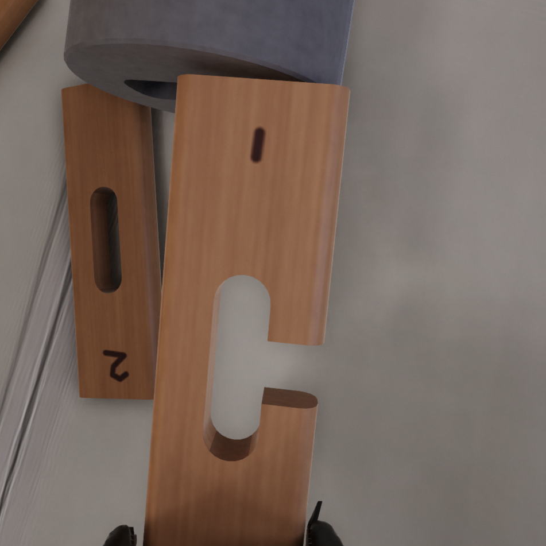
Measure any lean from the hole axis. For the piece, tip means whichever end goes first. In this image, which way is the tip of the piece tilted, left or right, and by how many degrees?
Left, 4 degrees
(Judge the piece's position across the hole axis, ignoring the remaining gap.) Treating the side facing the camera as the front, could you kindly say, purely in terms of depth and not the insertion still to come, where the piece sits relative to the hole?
In front of it
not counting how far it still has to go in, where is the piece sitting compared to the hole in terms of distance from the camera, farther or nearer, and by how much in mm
nearer, 21.0 mm
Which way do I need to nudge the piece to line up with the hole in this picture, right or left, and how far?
Left, 10.3 mm
